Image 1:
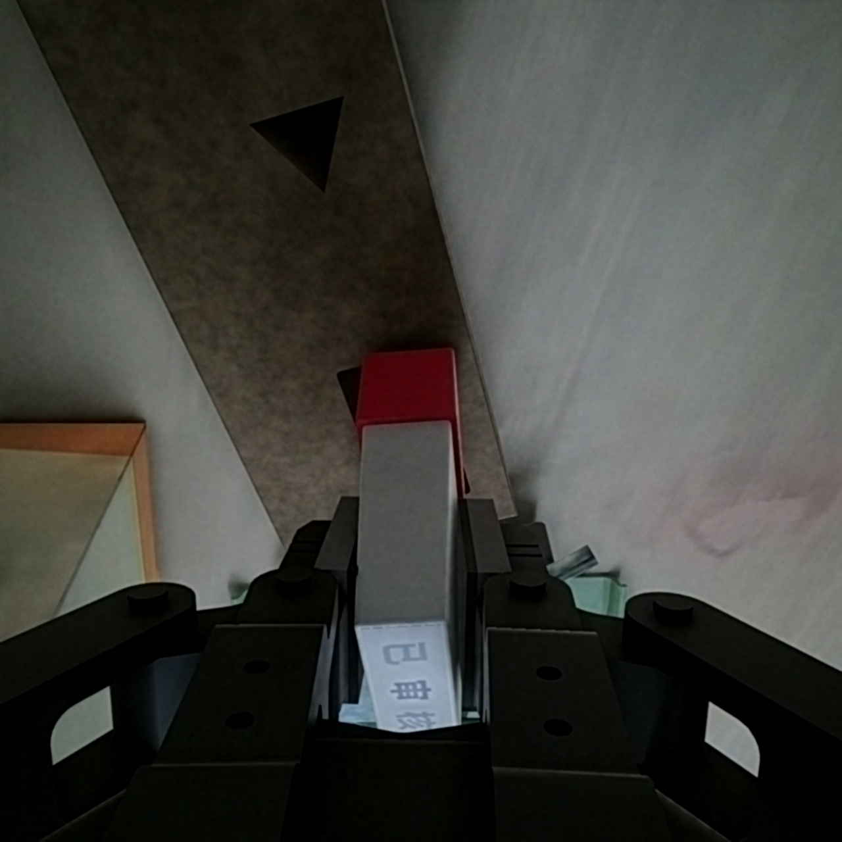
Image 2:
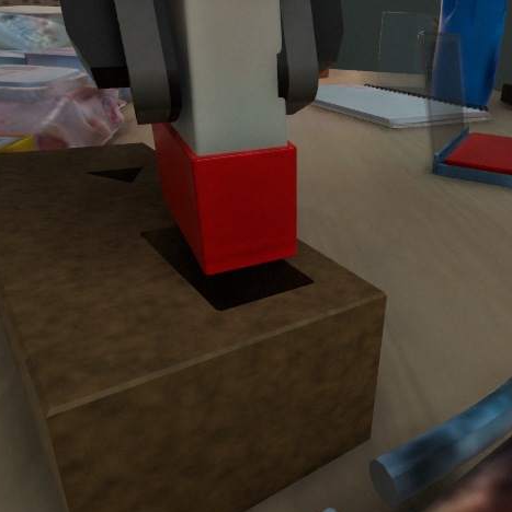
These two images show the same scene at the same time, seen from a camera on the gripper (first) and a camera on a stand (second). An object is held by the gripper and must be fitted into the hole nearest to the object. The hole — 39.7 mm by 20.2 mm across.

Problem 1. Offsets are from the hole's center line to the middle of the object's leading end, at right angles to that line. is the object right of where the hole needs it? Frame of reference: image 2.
yes

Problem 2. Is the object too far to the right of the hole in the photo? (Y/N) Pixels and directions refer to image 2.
Y

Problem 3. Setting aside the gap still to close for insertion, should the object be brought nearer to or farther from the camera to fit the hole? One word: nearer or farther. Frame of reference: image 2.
nearer

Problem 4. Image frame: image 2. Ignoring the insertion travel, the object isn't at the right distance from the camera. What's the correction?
Bring it closer to the camera.

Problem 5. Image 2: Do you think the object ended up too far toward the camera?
No

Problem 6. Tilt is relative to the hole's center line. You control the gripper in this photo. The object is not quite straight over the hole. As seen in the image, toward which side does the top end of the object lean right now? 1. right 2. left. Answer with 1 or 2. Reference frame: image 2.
2

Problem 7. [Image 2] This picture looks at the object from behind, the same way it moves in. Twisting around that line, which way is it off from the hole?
Clockwise.

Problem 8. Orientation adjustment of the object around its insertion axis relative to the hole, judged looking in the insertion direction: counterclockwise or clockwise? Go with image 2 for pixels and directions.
counterclockwise

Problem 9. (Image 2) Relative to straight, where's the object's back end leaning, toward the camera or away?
It's leaning toward the camera.

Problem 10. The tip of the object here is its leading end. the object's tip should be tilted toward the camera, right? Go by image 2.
yes

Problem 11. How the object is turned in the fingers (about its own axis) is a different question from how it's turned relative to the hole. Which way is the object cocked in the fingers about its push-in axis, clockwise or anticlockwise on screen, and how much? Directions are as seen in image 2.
anticlockwise, 6°
